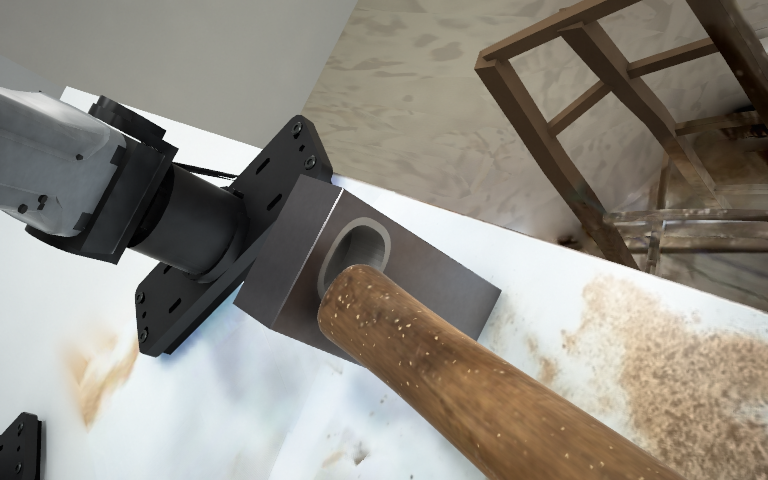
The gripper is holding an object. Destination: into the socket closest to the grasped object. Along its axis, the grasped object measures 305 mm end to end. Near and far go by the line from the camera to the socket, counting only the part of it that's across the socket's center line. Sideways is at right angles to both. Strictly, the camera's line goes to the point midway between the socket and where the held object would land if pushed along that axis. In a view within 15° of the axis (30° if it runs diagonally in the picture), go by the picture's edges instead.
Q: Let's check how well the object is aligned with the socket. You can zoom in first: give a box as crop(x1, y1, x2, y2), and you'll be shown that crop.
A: crop(160, 40, 600, 480)
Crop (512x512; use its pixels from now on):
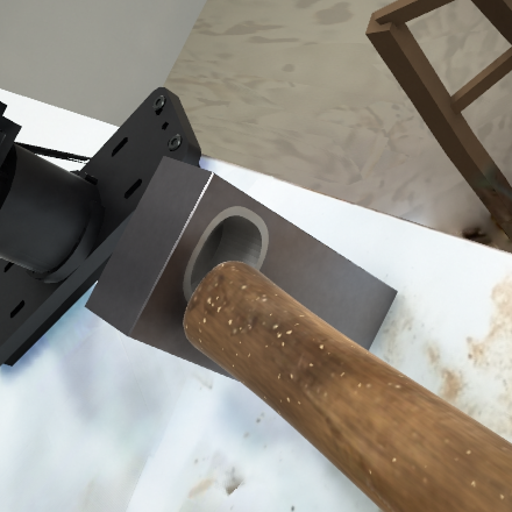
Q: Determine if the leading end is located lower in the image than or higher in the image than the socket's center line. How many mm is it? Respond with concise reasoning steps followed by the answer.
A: Leading end at x=215, y=300, socket at x=227, y=262
Gap along the axis ≈ 6.5 mm
Pushed straight in, it lands at x=204, y=294
Its miss has a component of 39.0 px toward the bottom of the picture
Scale that way ≈ 3.02 px/mm
Offset = 39.0 / 3.02 = 12.9 mm
Final answer: 12.9 mm lower
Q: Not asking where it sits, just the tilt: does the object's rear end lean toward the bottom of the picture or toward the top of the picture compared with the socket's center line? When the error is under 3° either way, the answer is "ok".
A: Down
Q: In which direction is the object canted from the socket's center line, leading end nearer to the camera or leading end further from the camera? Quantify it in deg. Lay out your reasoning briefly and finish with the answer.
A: Leading end at x=215, y=300
50 mm back along its center line: x=299, y=365
If it were straight, that would be at x=318, y=355
The difference has a component of 11.5 px nearer to the camera
At about 2.42 px/mm, that's 11.5 / 2.42 = 4.8 mm
Its rear end leans asin(4.8 / 50) = 6° that way, so its leading end points further from the camera
Final answer: 6° further
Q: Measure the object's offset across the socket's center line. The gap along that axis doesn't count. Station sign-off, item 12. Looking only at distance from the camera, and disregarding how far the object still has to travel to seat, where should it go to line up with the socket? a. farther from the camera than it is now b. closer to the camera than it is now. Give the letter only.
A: a
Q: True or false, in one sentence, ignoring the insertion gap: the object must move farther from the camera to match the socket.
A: True, it must move farther from the camera.
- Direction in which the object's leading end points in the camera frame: [-0.51, -0.29, 0.81]
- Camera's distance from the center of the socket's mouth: 27.0 cm
